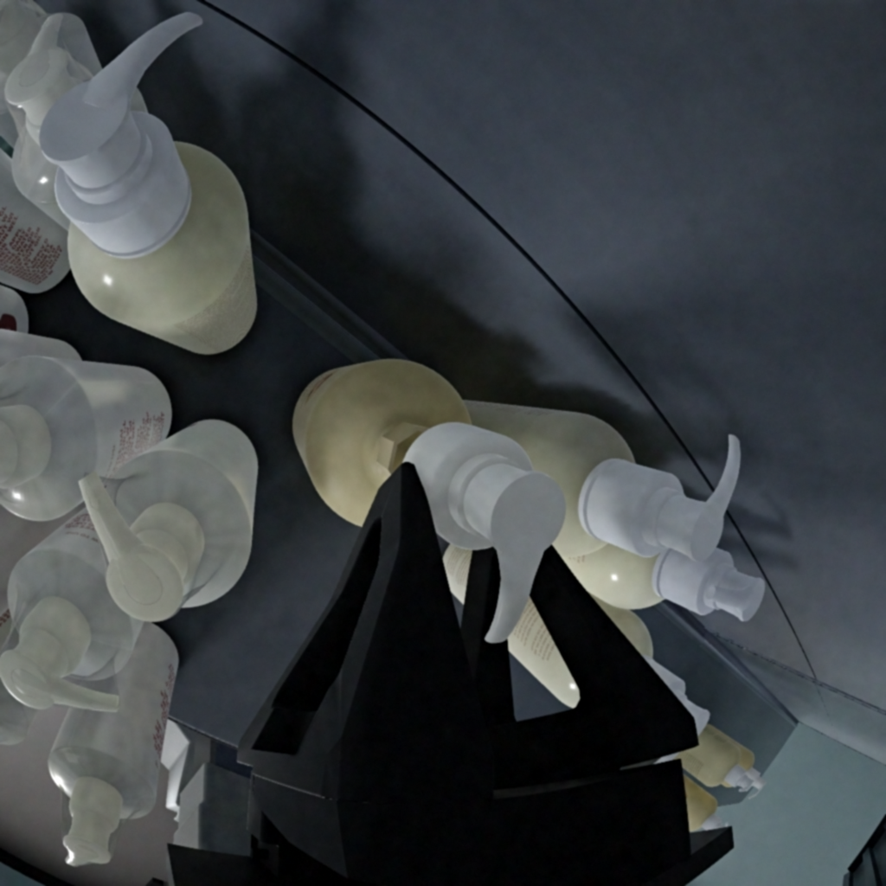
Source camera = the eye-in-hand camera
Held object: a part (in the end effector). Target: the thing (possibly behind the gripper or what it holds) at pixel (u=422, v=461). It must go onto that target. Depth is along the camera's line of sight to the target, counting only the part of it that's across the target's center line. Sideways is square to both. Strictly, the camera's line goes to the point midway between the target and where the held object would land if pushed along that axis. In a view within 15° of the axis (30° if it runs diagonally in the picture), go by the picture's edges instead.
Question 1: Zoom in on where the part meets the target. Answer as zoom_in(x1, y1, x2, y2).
zoom_in(340, 310, 630, 600)
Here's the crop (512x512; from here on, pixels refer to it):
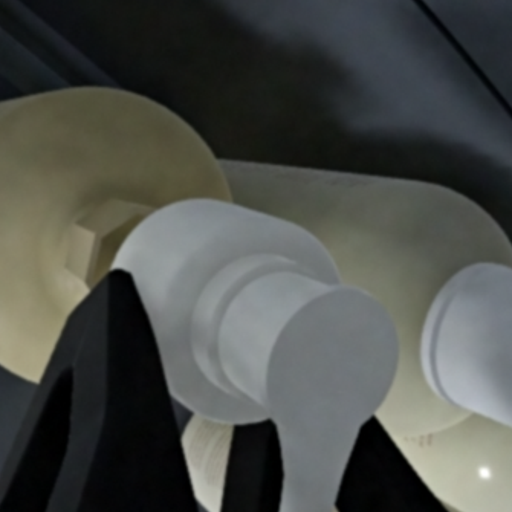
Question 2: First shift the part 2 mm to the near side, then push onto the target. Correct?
Not yet. That move goes the wrong way. Move the part 2 mm to the far side. Then push it straight on.
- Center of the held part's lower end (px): [197, 292]
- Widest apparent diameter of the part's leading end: 188 px
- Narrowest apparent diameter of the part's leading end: 168 px
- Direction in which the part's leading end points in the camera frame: [-0.37, -0.14, 0.92]
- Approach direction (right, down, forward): [-0.38, -0.13, 0.92]
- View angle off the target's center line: 22.0 degrees
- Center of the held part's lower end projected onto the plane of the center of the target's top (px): [137, 263]
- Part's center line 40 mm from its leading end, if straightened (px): [340, 363]
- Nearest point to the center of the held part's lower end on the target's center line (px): [205, 298]
